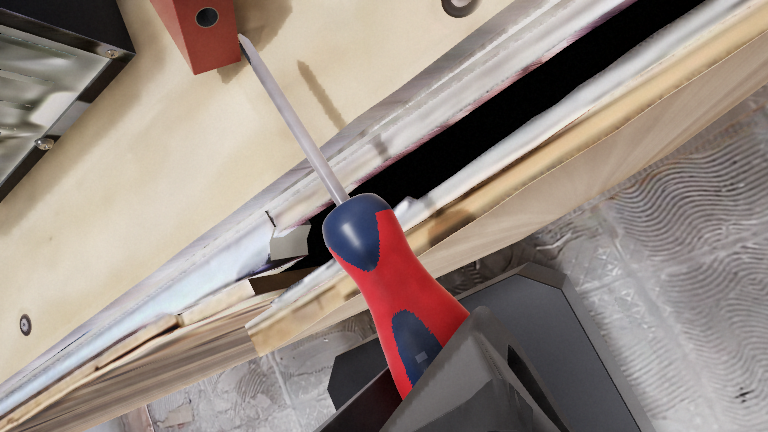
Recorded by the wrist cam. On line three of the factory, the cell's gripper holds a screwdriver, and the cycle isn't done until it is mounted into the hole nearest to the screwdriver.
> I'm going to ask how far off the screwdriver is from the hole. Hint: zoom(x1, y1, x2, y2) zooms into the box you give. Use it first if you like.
zoom(150, 0, 280, 130)
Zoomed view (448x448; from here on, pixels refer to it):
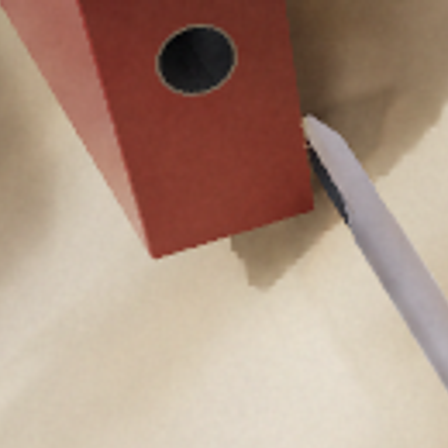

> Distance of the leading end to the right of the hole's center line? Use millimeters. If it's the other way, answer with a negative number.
6.0

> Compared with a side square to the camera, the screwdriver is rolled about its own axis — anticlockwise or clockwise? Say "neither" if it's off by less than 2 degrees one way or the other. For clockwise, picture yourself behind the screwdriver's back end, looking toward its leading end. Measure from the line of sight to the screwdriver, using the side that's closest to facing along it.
Clockwise

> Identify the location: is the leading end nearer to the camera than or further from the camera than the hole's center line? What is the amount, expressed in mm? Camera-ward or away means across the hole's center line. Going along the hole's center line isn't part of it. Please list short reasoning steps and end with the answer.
Leading end at (305, 118), hole at (197, 60)
Gap along the axis ≈ 16.6 mm
Pushed straight in, it lands at (231, 4)
Its miss has a component of 31.5 px nearer to the camera
Scale that way ≈ 8.37 px/mm
Offset = 31.5 / 8.37 = 3.8 mm
Final answer: Nearer, 3.8 mm

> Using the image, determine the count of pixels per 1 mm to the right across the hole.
9.7

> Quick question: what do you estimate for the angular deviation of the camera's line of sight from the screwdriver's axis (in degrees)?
47 degrees

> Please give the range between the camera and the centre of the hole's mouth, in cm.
17.8 cm

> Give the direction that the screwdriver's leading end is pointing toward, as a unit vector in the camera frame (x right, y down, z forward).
[-0.53, -0.81, 0.25]

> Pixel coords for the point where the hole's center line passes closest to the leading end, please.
(269, 174)
